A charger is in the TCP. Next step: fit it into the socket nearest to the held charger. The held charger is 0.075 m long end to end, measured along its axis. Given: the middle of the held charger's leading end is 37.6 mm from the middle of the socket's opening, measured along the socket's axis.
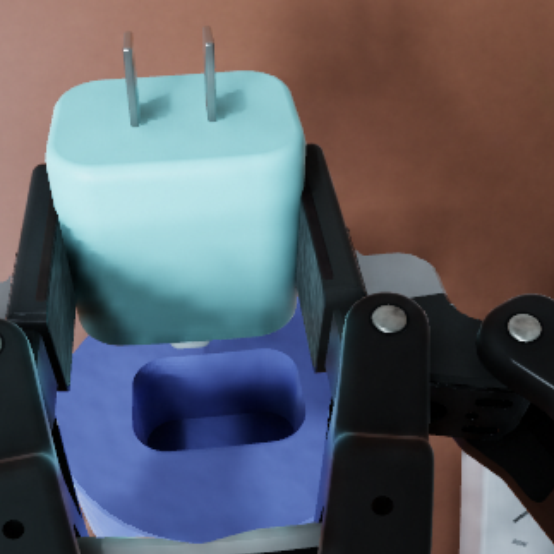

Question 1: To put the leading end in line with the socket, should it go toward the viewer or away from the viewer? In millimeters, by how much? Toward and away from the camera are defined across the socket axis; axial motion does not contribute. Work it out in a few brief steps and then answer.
Leading end at (190, 341), socket at (217, 398)
Gap along the axis ≈ 37.6 mm
Pushed straight in, it lands at (201, 428)
Its miss has a component of 28.6 px toward the viewer
Scale that way ≈ 3.12 px/mm
Offset = 28.6 / 3.12 = 9.2 mm
So: 9.2 mm away

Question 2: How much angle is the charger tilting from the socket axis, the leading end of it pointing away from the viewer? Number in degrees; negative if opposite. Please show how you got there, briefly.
Leading end at (190, 341)
50 mm back along its center line: (176, 160)
If it were straight, that would be at (169, 162)
The difference has a component of 0.9 px away from the viewer
At about 3.45 px/mm, that's 0.9 / 3.45 = 0.3 mm
Its back end leans asin(0.3 / 50) = 0° that way
So: 0

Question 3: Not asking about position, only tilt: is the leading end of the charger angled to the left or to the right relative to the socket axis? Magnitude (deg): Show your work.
Leading end at (190, 341)
50 mm back along its center line: (176, 160)
If it were straight, that would be at (169, 162)
The difference has a component of 7.3 px to the right
At about 5.75 px/mm, that's 7.3 / 5.75 = 1.3 mm
Its back end leans asin(1.3 / 50) = 1° that way, so its leading end points to the left
So: 1° left
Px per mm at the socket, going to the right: 3.9
